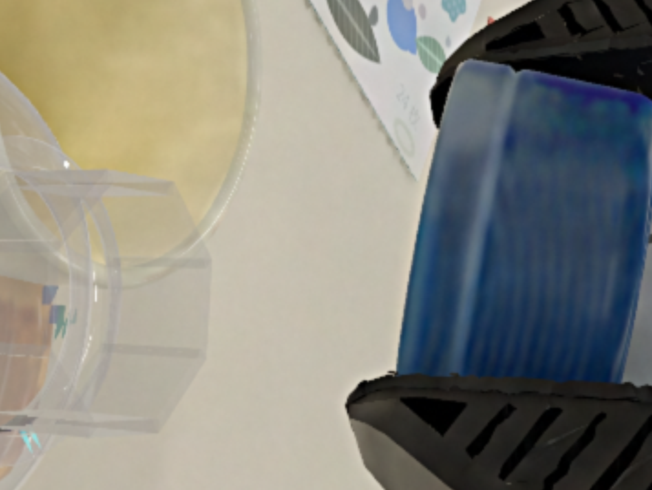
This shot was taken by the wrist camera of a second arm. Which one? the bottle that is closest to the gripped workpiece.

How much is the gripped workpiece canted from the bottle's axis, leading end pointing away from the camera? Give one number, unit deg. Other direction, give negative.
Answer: -23
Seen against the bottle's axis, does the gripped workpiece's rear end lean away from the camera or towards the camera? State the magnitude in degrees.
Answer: Away, 23 deg
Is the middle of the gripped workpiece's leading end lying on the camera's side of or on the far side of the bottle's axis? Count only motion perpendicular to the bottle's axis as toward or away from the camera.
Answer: Far side
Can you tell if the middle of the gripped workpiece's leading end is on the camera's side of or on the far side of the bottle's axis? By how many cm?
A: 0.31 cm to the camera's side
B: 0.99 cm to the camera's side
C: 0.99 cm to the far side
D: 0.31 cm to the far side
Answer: D
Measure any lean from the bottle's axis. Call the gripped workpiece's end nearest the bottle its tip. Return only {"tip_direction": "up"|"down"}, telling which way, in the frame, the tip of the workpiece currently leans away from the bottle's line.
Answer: {"tip_direction": "up"}
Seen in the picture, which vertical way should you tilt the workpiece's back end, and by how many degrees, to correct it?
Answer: Up, 10°
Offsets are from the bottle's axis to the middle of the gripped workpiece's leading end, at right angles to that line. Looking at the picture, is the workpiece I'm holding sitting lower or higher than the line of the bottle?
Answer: higher
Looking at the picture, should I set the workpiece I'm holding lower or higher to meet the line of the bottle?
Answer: lower
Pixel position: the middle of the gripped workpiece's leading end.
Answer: (430, 241)
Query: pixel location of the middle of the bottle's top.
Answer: (133, 303)
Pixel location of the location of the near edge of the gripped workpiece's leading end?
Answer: (413, 250)
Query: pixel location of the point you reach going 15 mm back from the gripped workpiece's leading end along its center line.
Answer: (610, 275)
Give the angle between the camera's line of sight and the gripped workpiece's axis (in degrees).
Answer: 86 deg
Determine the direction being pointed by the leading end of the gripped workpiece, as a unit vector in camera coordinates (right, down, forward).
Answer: [-0.97, -0.17, 0.17]
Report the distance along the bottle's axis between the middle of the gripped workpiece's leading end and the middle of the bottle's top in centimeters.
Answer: 2.92 cm
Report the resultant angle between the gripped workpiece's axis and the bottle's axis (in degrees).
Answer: 25 deg
